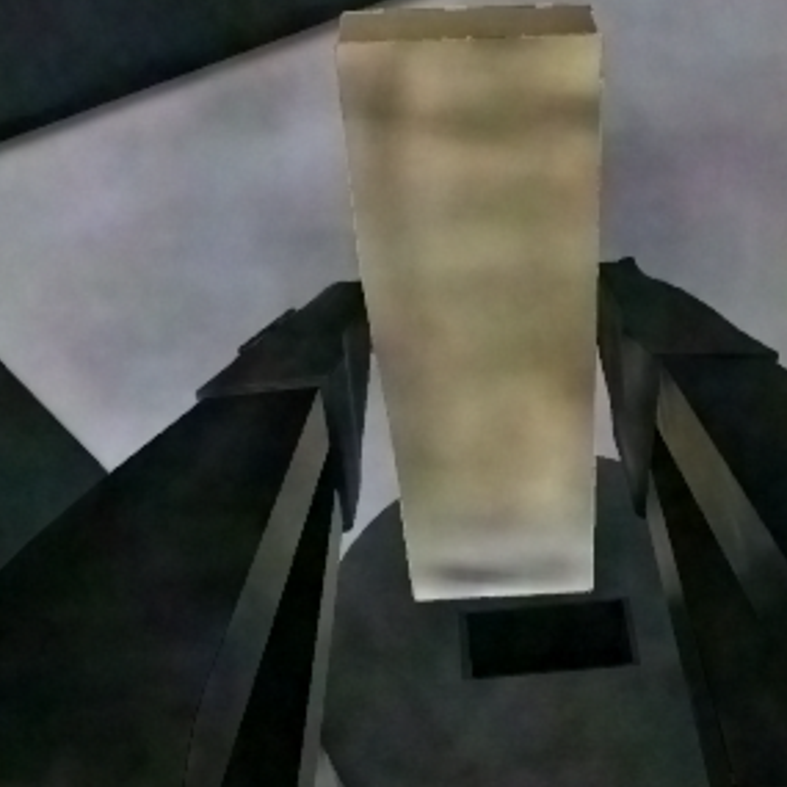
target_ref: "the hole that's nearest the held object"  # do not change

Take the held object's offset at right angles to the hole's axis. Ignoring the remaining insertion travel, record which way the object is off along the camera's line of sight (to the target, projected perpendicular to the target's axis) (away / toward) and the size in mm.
Toward, 5.3 mm
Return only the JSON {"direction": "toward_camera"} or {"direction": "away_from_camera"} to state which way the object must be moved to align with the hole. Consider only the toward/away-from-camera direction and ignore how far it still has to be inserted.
{"direction": "away_from_camera"}
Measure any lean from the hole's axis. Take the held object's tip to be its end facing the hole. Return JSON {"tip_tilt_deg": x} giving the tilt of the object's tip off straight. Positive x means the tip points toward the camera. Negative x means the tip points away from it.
{"tip_tilt_deg": 11.3}
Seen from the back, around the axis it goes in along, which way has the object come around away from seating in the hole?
Clockwise
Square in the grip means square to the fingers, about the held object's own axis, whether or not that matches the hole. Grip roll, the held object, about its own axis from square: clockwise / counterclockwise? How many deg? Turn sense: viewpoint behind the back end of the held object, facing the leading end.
clockwise, 0.3°
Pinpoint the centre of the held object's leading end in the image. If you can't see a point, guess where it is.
[502, 570]
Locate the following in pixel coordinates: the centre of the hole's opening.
[547, 637]
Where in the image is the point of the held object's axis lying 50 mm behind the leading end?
[483, 261]
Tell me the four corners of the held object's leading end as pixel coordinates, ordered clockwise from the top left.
[415, 549], [585, 540], [593, 593], [414, 603]
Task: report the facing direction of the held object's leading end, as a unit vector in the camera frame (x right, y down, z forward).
[0.07, 0.86, 0.51]
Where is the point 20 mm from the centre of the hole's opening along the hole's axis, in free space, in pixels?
[545, 568]
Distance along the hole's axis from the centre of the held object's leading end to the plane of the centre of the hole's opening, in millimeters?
28.1 mm
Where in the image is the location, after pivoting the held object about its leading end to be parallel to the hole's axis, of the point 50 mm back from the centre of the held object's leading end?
[483, 315]
